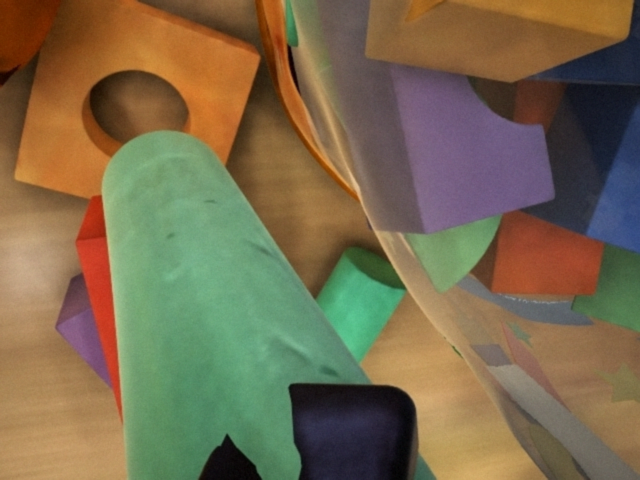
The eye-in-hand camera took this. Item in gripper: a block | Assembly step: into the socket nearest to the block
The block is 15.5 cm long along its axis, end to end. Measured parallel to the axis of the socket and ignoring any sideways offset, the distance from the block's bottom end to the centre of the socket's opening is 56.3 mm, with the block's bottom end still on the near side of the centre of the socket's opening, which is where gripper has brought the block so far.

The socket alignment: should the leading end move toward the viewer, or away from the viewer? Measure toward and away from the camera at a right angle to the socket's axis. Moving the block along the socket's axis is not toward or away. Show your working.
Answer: Leading end at (166, 189), socket at (137, 120)
Gap along the axis ≈ 56.3 mm
Pushed straight in, it lands at (168, 132)
Its miss has a component of 6.0 px away from the viewer
Scale that way ≈ 2.51 px/mm
Offset = 6.0 / 2.51 = 2.4 mm
Answer: toward
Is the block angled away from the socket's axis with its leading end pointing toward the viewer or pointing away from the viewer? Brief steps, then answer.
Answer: Leading end at (166, 189)
50 mm back along its center line: (194, 262)
If it were straight, that would be at (161, 273)
The difference has a component of 12.9 px toward the viewer
At about 3.72 px/mm, that's 12.9 / 3.72 = 3.5 mm
Its tail end leans asin(3.5 / 50) = 4° that way, so its leading end points away from the viewer
Answer: away
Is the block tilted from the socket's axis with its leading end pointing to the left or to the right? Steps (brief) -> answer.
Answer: Leading end at (166, 189)
50 mm back along its center line: (194, 262)
If it were straight, that would be at (161, 273)
The difference has a component of 30.4 px to the right
At about 4.39 px/mm, that's 30.4 / 4.39 = 6.9 mm
Its tail end leans asin(6.9 / 50) = 8° that way, so its leading end points to the left
Answer: left
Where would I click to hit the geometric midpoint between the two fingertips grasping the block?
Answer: (348, 478)
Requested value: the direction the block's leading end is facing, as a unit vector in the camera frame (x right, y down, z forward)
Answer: [-0.35, -0.42, 0.84]
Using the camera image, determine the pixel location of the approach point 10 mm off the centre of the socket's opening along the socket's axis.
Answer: (135, 128)
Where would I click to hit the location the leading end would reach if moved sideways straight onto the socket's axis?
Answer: (125, 175)
